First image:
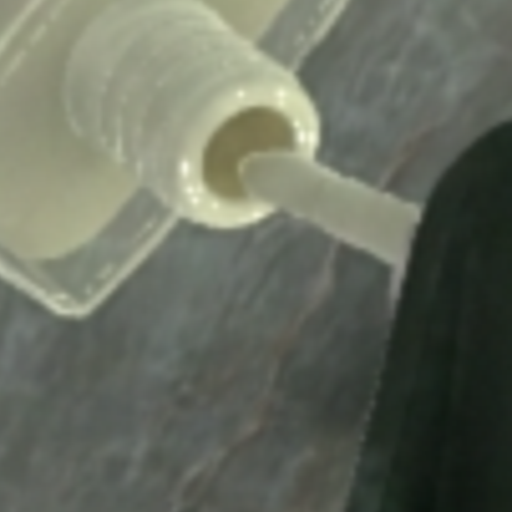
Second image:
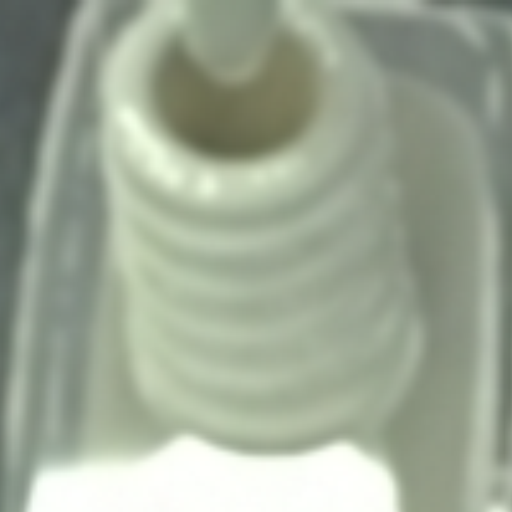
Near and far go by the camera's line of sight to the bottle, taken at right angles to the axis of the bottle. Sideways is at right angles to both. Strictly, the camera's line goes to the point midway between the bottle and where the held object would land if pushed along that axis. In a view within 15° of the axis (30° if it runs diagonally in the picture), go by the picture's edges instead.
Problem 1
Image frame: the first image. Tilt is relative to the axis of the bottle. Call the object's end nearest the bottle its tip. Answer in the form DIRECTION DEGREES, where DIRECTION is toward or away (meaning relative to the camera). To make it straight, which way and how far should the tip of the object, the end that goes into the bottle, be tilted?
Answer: toward 5.5

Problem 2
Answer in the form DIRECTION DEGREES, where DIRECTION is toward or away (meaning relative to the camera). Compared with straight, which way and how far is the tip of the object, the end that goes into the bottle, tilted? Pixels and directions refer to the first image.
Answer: away 5.5

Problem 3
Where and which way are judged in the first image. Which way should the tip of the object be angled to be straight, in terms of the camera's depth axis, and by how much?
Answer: Toward the camera, 5.5°

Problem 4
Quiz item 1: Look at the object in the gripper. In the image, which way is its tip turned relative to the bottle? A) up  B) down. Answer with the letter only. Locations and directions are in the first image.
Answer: B

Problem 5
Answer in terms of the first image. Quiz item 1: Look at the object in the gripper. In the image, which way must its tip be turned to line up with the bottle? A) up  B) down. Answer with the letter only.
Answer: A

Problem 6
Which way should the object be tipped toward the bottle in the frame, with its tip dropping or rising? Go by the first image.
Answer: rising
